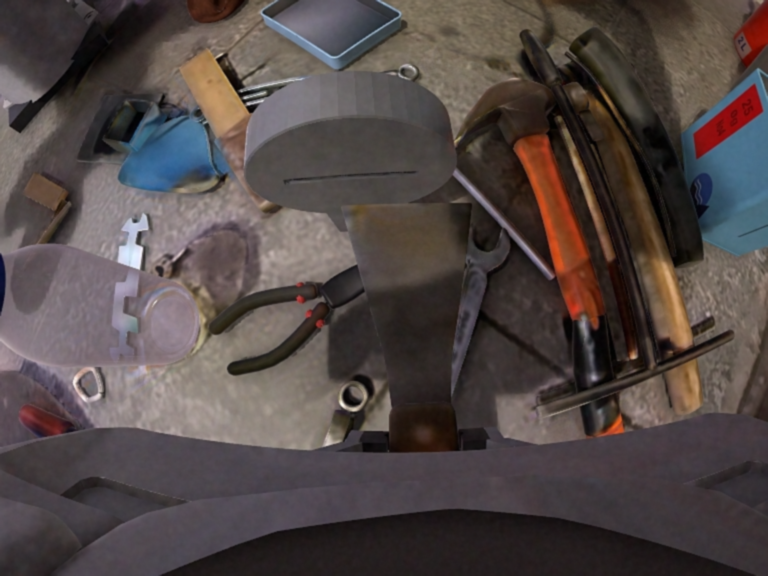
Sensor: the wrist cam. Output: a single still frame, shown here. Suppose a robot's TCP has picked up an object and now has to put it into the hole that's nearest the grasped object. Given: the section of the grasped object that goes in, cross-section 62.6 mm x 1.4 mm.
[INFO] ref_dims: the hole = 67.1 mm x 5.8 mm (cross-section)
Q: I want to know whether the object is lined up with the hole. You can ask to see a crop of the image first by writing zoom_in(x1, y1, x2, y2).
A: zoom_in(160, 110, 590, 540)
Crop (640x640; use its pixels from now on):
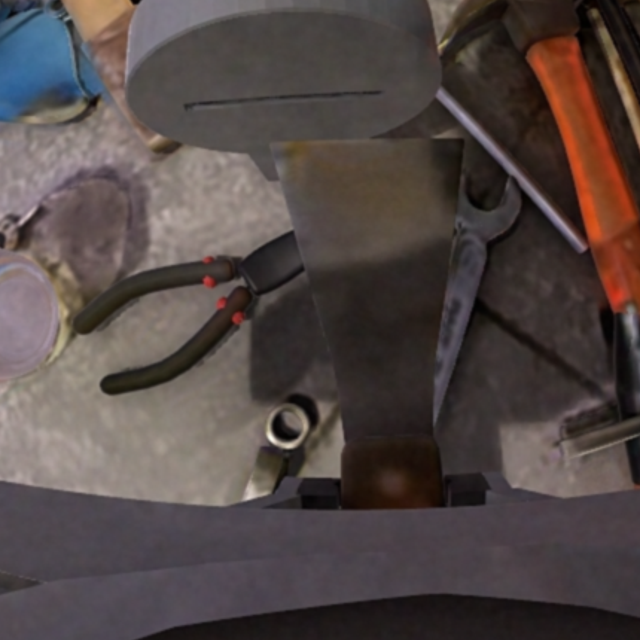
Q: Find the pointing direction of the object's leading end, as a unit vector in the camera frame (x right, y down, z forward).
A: [-0.04, -0.91, 0.42]
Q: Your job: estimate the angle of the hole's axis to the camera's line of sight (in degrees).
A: 64.0
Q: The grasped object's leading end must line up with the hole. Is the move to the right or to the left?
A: left
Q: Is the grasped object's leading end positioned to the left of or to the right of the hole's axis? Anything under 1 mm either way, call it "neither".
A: right
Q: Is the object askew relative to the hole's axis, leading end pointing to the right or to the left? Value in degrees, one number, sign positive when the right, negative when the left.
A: 2.0
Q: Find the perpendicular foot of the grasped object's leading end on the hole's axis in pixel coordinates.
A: (287, 148)
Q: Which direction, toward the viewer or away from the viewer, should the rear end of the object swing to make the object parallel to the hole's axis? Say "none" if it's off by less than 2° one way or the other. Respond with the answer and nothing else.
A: away
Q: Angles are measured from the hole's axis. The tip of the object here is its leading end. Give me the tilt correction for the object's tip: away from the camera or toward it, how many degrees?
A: Toward the camera, 15.7°
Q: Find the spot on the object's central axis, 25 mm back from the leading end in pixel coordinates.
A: (373, 206)
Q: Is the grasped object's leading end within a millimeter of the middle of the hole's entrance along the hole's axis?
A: no
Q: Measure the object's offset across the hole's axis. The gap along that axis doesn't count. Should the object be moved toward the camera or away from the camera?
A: away from the camera
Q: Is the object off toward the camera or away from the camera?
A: toward the camera
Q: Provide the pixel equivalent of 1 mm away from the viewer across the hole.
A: 1.3
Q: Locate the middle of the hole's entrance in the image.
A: (284, 99)
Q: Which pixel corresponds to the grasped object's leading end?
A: (368, 139)
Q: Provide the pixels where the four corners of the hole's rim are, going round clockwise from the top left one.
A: (182, 104), (385, 91), (382, 98), (186, 111)
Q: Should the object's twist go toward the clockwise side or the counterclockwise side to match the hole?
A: clockwise
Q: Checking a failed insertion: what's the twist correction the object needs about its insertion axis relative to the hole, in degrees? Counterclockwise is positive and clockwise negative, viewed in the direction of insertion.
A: -2.5°
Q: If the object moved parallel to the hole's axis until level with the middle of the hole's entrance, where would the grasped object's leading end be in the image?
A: (362, 90)
